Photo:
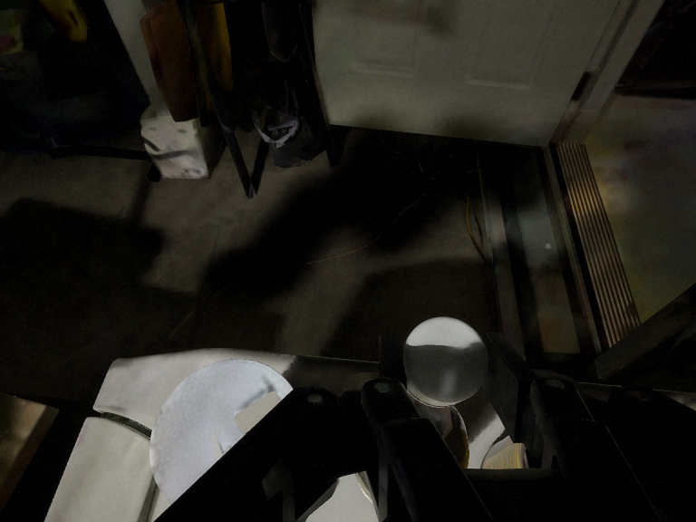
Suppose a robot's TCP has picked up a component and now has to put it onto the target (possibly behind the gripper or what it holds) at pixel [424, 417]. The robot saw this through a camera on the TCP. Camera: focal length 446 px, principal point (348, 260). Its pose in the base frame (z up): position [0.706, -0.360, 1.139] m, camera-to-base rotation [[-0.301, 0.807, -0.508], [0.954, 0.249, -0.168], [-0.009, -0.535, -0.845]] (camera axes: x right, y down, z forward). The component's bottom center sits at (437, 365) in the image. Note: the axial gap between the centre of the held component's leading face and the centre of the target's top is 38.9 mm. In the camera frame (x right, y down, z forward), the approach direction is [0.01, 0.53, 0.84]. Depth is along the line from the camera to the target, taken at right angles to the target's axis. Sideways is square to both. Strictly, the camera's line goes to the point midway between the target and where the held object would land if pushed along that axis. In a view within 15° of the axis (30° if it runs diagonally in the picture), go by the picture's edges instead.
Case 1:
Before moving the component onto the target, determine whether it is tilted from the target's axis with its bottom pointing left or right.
Left
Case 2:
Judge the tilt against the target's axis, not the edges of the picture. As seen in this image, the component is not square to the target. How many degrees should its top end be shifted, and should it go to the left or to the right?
6 degrees, to the left
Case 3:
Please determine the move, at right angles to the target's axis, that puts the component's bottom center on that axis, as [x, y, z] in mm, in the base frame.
[10.0, 2.5, 0.0]
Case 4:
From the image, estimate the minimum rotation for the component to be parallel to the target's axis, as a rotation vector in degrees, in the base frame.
[3, -11, 0]
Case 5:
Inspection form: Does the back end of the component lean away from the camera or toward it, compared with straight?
The back end leans 10° toward the camera.
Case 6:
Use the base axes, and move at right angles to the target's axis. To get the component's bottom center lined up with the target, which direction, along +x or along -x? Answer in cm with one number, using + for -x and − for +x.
-1.00
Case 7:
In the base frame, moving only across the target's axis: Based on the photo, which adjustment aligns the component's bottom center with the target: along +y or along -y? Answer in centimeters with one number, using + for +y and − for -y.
0.25
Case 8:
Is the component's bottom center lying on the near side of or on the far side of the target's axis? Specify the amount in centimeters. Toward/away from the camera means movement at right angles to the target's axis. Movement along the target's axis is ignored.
0.91 cm to the far side
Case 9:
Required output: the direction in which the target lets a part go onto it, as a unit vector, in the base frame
[0.00, 0.00, -1.00]
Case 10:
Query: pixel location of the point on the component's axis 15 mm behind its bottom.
(444, 360)
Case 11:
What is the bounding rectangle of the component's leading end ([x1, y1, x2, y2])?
[397, 326, 477, 407]
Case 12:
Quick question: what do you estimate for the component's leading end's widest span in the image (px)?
83
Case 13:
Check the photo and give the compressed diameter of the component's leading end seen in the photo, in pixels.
77
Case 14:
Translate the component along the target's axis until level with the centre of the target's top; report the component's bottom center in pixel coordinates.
(423, 394)
